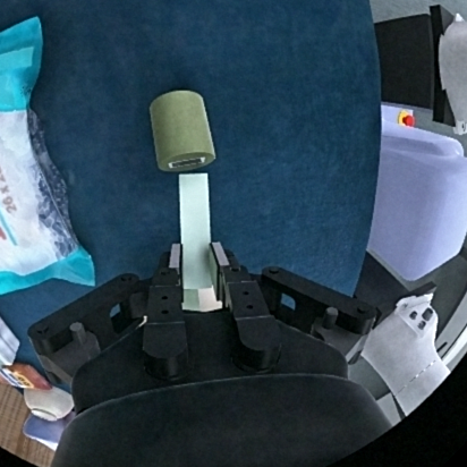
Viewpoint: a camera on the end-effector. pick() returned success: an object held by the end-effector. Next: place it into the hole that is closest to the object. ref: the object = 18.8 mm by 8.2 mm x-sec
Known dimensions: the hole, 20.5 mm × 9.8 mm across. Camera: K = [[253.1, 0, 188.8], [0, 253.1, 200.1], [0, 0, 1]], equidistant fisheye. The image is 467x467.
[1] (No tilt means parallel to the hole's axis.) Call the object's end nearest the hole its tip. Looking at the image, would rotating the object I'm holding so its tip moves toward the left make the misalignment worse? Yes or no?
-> No
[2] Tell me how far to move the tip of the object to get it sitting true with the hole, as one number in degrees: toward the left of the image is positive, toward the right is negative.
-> 8°
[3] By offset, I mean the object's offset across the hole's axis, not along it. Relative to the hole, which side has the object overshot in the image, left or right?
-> Right
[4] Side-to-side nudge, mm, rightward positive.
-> -2.5 mm
